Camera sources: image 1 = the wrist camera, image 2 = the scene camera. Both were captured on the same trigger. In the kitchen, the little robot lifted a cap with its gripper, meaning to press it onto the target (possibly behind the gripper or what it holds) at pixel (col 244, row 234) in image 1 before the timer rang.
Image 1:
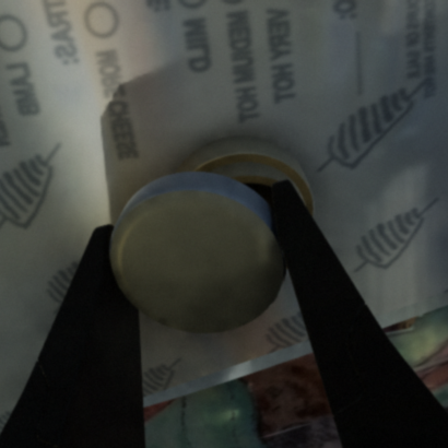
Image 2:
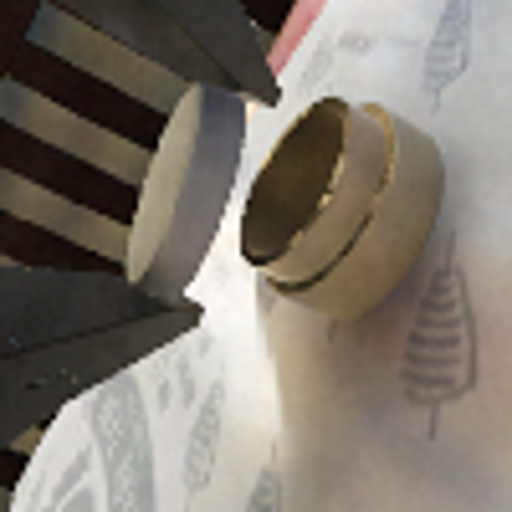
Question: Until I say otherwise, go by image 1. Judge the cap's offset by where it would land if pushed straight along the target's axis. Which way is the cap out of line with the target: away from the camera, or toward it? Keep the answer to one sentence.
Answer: It is out of line toward the camera.

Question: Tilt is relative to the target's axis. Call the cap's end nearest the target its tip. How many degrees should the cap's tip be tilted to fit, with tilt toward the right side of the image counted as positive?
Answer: -9°

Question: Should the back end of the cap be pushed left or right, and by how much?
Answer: Right, 9°

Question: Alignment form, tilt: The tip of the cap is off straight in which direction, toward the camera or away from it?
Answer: The tip is off straight by 4° away from the camera.

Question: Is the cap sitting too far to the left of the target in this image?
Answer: Yes

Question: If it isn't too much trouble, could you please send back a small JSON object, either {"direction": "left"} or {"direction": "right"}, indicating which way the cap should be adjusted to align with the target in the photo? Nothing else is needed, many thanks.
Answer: {"direction": "right"}
